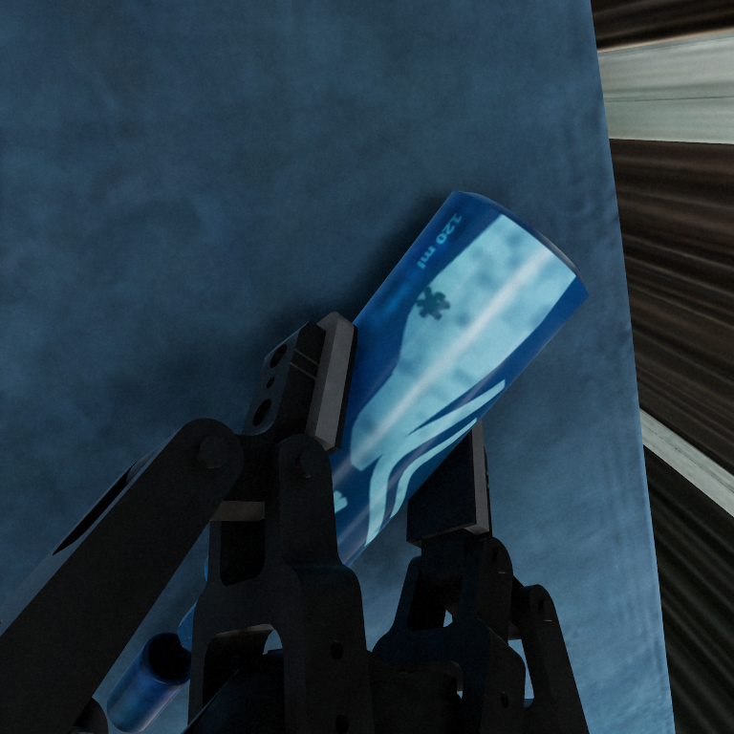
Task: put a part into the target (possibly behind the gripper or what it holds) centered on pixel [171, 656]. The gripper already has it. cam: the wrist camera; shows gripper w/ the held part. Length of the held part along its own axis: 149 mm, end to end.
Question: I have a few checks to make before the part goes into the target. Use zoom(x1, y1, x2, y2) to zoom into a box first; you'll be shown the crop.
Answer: zoom(120, 580, 250, 710)
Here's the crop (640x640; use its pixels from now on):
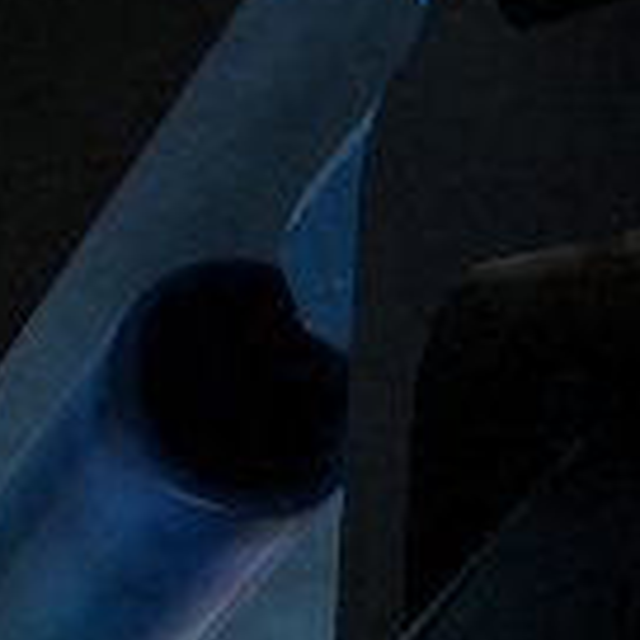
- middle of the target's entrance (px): x=251, y=374
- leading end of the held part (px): x=377, y=270
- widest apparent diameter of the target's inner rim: 235 px
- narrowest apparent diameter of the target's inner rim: 205 px
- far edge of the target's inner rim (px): x=314, y=297
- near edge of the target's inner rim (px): x=182, y=460
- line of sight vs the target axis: 43.4°
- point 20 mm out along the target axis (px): x=416, y=165
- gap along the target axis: 14.0 mm
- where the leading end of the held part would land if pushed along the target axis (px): x=260, y=417
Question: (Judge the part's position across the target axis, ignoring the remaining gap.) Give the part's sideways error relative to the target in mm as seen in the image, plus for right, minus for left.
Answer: +2.1 mm
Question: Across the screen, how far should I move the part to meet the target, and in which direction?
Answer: 2.1 mm to the left
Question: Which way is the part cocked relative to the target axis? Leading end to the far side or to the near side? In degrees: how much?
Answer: 0.3° to the near side
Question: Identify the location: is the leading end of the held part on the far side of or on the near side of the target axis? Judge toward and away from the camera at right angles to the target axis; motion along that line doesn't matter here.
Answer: near side
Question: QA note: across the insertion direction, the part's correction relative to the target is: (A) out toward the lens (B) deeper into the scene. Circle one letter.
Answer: B
